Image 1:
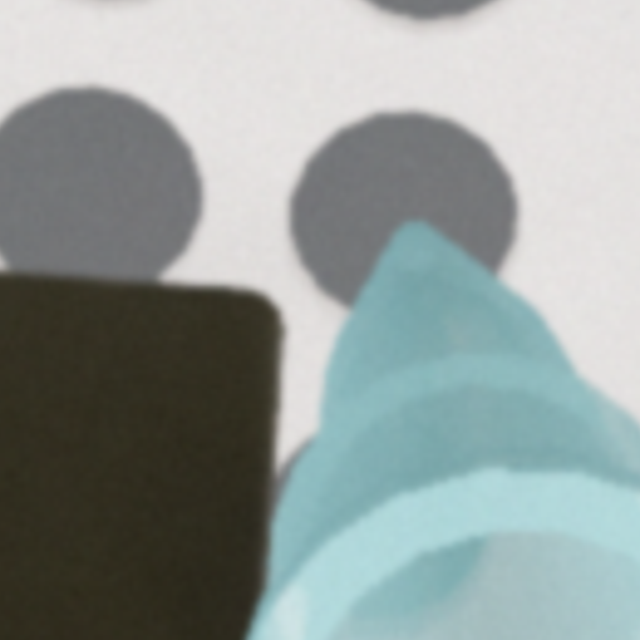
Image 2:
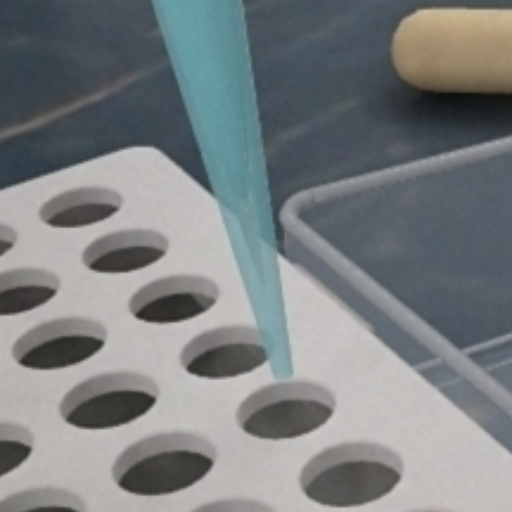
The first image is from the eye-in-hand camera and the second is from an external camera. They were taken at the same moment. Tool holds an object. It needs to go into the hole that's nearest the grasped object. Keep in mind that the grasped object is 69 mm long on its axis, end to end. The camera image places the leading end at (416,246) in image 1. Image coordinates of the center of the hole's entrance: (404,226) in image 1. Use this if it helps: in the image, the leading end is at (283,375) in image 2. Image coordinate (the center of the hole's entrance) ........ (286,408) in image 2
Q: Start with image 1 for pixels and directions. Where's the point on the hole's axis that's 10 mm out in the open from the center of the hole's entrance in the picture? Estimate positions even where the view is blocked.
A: (410,306)
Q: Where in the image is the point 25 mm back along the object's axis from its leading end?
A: (439,353)
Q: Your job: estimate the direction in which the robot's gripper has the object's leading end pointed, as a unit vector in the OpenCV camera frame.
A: [-0.03, -0.04, 1.00]
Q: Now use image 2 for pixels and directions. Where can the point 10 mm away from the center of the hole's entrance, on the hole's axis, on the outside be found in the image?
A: (269,304)
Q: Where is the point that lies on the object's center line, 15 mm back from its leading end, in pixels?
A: (244,205)
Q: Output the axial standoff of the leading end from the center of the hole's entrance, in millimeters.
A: 3.1
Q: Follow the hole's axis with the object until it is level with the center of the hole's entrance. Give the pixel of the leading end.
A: (288,405)
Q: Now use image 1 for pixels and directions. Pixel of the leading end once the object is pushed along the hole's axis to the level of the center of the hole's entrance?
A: (414,223)
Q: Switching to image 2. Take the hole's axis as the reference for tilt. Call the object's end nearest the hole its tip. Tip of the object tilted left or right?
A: Right
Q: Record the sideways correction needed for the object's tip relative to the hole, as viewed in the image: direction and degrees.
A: Left, 4°
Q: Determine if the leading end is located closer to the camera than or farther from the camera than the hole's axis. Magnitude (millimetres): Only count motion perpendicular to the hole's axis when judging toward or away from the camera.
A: 0.2 mm farther
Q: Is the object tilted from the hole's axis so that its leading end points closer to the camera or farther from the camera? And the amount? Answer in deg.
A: 7° closer
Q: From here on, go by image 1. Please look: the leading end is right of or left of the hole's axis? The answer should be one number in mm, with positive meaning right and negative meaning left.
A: 0.3
